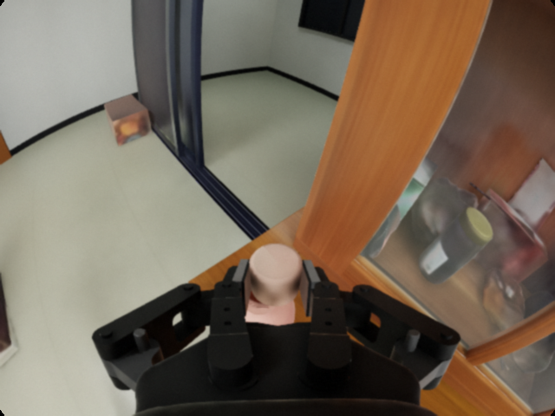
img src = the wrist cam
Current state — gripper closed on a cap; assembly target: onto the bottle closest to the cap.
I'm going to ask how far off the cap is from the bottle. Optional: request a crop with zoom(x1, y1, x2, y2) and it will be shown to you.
zoom(230, 230, 330, 330)
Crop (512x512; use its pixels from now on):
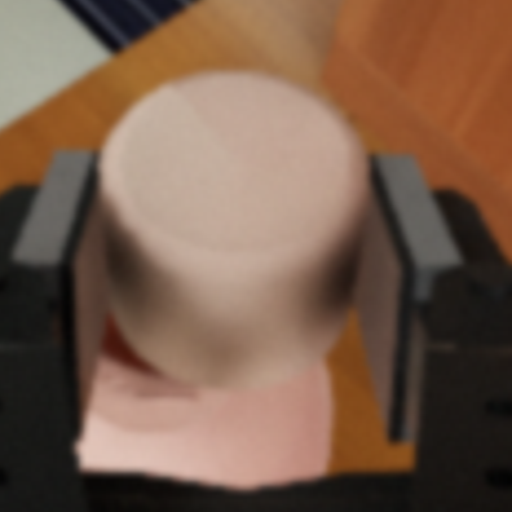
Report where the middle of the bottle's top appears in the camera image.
(162, 291)
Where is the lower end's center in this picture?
(231, 284)
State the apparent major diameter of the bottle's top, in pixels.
204 px
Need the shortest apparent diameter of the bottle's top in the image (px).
183 px
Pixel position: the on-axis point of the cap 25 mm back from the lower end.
(235, 173)
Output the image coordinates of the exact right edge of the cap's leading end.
(352, 305)
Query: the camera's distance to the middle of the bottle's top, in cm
17.8 cm
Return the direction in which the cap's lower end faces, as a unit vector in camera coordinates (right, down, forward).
[-0.03, 0.79, 0.61]
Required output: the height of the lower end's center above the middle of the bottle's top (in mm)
10 mm
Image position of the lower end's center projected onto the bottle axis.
(168, 262)
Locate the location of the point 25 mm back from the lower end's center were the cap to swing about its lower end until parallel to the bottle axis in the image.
(258, 203)
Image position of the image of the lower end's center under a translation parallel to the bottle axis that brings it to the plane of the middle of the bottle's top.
(221, 312)
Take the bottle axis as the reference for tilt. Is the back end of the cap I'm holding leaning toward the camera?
No.
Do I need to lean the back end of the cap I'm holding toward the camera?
Yes.
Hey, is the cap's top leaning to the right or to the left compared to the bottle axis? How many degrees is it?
Left, 8°
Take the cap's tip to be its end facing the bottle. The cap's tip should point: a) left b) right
a
